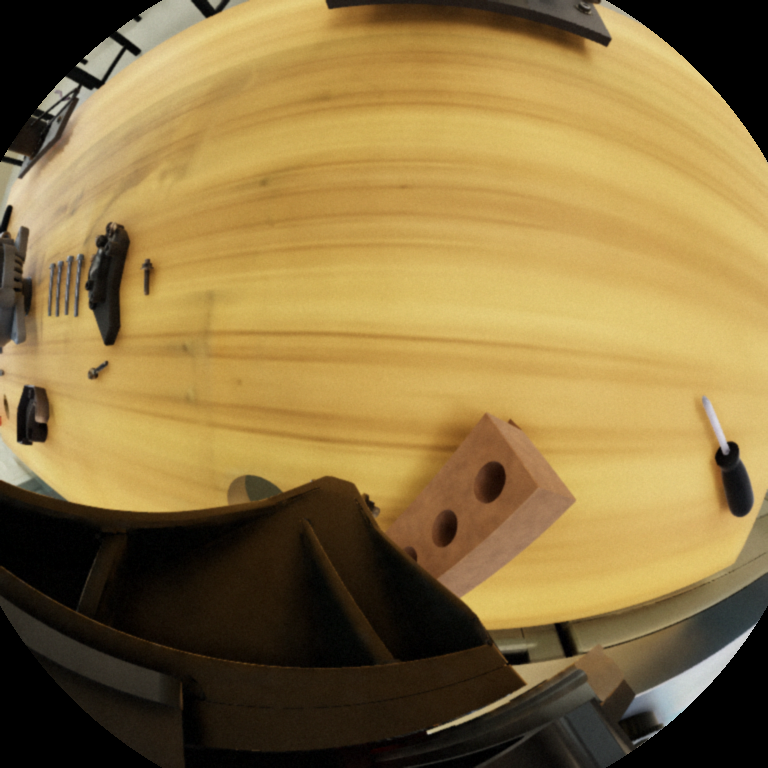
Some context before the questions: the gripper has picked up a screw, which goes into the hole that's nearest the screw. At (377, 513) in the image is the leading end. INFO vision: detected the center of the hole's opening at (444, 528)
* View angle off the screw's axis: 72 deg
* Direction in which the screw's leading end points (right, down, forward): [0.87, 0.47, 0.15]
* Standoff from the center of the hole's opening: 27.3 mm
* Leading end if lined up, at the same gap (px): (384, 514)
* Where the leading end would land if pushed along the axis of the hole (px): (435, 527)
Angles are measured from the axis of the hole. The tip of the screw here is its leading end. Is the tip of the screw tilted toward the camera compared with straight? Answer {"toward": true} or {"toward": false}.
{"toward": true}
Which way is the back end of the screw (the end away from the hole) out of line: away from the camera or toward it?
Away from the camera
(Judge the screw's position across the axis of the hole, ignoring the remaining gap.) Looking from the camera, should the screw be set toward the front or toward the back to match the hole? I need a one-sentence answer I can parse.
It should be set toward the front.
